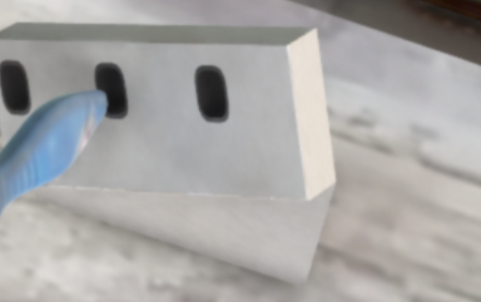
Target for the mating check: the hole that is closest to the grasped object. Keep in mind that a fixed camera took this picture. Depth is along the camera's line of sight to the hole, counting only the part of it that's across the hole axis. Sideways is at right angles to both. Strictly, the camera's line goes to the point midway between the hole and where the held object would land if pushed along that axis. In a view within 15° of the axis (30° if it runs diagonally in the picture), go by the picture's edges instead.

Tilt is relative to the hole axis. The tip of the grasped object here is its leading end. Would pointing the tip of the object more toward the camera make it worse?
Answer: No
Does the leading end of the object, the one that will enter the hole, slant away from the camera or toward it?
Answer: away
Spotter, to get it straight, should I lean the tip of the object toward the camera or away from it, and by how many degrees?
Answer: Toward the camera, 12°
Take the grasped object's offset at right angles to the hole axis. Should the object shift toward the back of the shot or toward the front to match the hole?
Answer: Toward the back
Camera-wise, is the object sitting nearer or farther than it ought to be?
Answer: nearer
